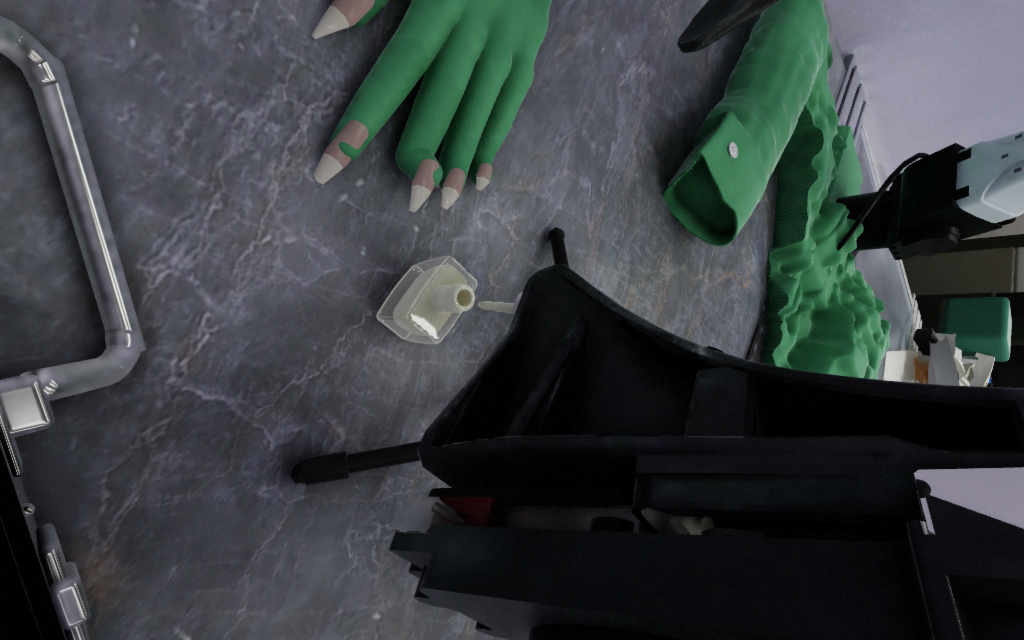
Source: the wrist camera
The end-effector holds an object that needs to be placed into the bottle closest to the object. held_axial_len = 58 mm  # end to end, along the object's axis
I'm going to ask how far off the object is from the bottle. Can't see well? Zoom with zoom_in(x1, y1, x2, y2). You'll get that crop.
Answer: zoom_in(430, 250, 530, 350)
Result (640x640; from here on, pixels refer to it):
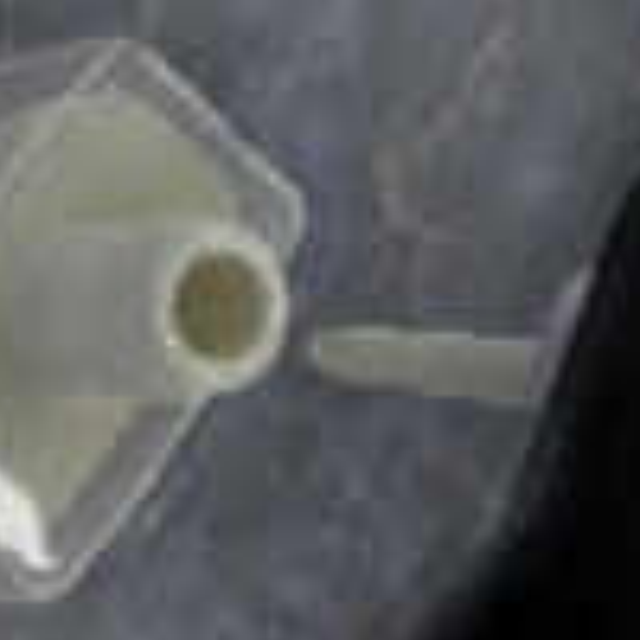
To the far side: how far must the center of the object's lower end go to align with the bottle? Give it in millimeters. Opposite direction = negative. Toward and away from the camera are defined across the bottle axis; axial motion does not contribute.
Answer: -2
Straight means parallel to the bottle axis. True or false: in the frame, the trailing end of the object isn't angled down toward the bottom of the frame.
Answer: False
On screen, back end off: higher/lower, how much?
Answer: Lower, 6°
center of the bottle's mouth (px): (220, 306)
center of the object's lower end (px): (324, 349)
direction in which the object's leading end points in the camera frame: [-0.67, -0.10, 0.73]
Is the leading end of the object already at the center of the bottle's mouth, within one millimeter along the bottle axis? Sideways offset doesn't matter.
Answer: no
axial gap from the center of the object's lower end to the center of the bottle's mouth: 7 mm
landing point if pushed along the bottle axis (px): (250, 353)
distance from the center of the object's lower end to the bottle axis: 4 mm
